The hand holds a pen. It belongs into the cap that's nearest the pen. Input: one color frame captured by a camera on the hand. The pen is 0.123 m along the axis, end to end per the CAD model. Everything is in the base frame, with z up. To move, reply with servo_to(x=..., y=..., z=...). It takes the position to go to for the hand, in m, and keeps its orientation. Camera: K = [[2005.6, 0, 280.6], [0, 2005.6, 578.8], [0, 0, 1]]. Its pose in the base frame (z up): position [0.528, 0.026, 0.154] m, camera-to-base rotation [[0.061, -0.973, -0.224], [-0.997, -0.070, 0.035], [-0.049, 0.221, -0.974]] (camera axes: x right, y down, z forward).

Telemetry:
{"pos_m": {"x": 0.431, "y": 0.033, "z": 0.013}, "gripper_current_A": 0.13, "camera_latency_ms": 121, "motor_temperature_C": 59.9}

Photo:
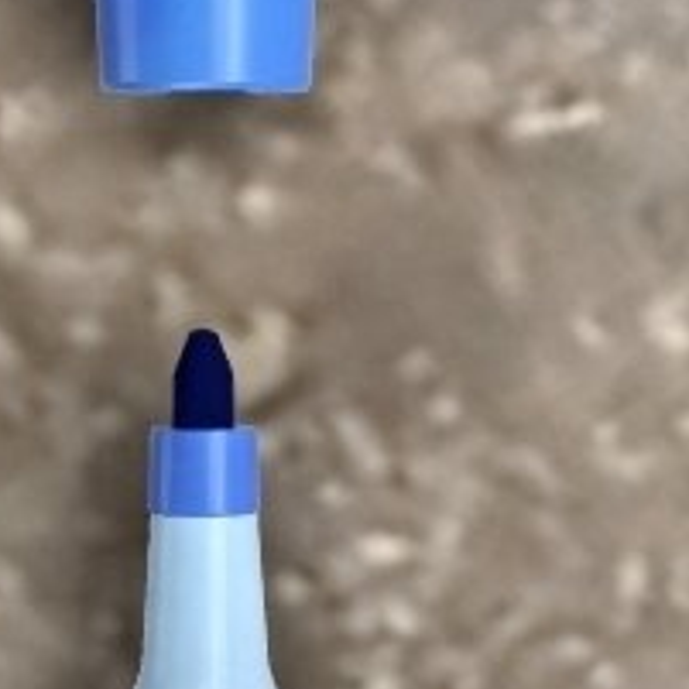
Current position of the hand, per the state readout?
{"x": 0.431, "y": 0.033, "z": 0.013}
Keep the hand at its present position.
servo_to(x=0.431, y=0.033, z=0.013)
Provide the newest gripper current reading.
0.13 A
